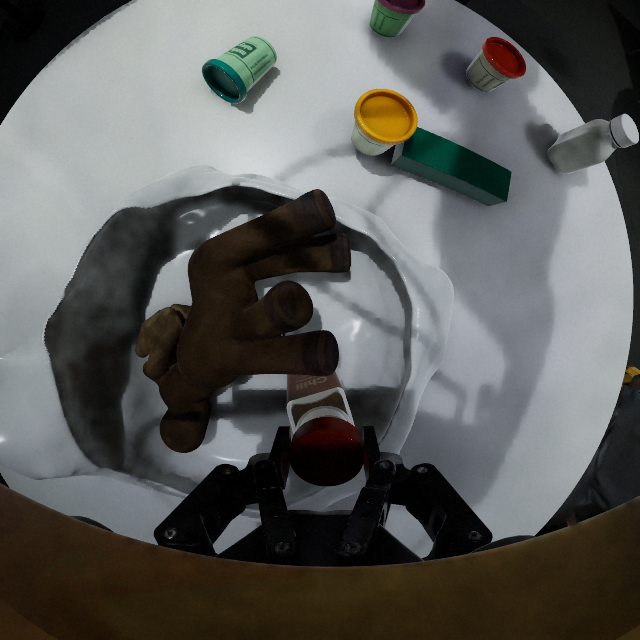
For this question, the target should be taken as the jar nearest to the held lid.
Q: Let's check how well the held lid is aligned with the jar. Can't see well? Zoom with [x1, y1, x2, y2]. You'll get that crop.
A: [250, 390, 370, 510]
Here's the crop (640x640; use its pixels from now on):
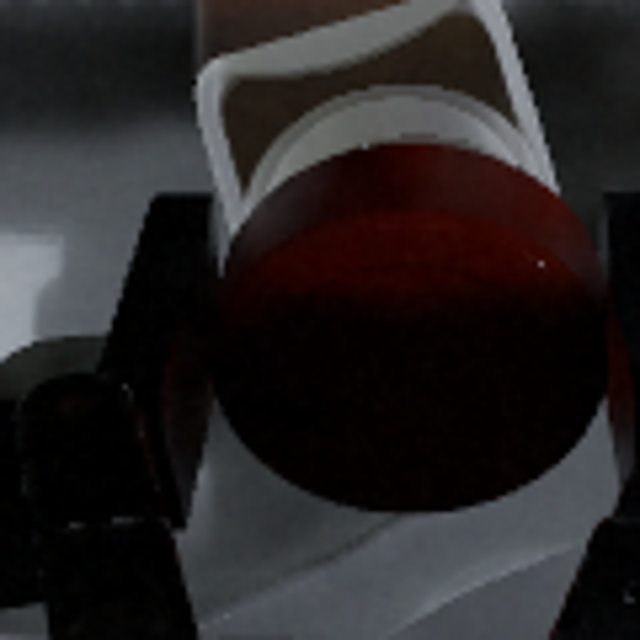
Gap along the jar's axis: 5.9 mm
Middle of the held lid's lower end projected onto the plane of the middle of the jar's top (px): [406, 274]
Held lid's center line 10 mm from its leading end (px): [409, 350]
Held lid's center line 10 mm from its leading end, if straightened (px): [422, 344]

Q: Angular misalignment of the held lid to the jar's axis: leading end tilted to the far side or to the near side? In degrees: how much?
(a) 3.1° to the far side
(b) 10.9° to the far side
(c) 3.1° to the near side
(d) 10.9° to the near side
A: c

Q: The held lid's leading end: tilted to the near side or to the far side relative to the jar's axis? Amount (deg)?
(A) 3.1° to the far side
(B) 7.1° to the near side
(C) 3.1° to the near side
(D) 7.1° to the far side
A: C
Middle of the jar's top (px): [409, 275]

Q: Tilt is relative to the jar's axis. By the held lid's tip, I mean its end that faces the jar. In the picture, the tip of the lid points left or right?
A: right

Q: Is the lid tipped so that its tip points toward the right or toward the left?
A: Its tip points toward the right.
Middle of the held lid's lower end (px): [412, 299]

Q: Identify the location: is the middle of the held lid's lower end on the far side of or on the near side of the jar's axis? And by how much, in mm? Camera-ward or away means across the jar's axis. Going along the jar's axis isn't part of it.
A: 0.2 mm to the near side

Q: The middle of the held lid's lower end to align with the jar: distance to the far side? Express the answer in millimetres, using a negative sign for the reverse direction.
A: 0.2
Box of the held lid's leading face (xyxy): [221, 140, 602, 440]
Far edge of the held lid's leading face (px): [444, 440]
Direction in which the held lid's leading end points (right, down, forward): [0.05, -0.24, 0.97]
